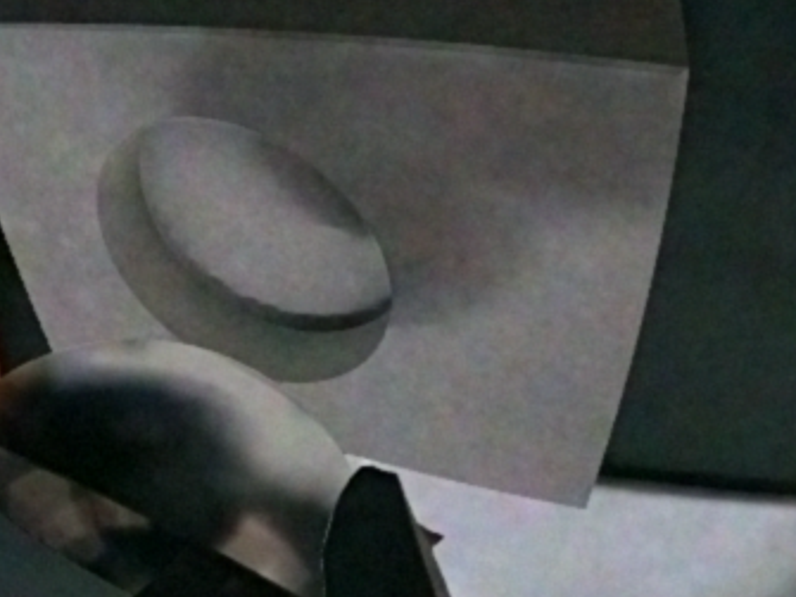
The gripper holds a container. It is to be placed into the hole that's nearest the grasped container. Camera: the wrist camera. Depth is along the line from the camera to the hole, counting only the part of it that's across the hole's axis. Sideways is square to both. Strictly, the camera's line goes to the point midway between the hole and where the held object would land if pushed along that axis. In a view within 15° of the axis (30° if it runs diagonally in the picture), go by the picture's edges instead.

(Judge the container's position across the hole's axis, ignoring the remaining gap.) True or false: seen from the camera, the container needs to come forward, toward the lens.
False
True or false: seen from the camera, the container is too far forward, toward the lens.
True
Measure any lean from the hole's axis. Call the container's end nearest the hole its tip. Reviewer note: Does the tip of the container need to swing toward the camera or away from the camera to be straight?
The tip needs to swing 7.7° away from the camera.
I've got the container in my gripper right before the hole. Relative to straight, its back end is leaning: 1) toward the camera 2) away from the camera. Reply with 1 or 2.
2
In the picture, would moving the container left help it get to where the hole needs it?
Yes
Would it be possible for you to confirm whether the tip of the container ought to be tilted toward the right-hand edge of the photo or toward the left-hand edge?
It ought to be tilted toward the right-hand edge.
